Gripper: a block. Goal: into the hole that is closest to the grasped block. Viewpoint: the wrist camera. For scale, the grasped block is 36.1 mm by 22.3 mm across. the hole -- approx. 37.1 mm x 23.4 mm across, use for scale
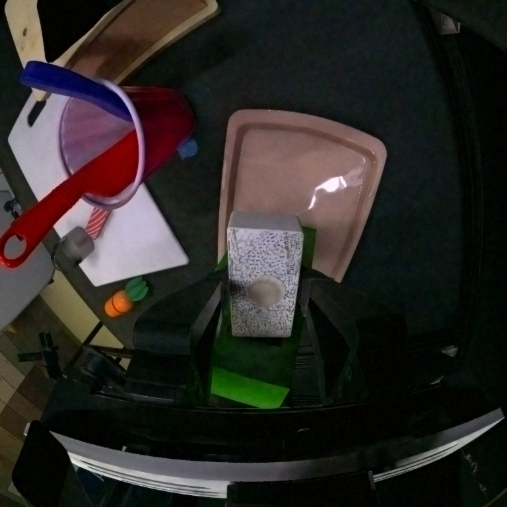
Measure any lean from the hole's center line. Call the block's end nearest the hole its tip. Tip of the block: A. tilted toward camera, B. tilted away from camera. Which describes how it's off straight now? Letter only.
A
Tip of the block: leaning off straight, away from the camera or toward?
Toward
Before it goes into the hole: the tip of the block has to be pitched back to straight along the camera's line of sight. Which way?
Away from the lens
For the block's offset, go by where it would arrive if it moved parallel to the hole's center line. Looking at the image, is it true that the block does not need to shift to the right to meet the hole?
Yes
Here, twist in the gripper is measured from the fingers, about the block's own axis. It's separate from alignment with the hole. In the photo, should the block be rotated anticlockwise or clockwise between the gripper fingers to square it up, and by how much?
It should be rotated 2.3° anticlockwise between the fingers.
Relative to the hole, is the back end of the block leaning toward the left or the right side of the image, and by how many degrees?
Toward the left side, 6.5 degrees
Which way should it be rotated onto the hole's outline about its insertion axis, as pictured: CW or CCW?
CW
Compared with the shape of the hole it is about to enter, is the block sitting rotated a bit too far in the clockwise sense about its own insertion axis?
No
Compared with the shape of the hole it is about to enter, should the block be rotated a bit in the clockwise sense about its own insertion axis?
Yes
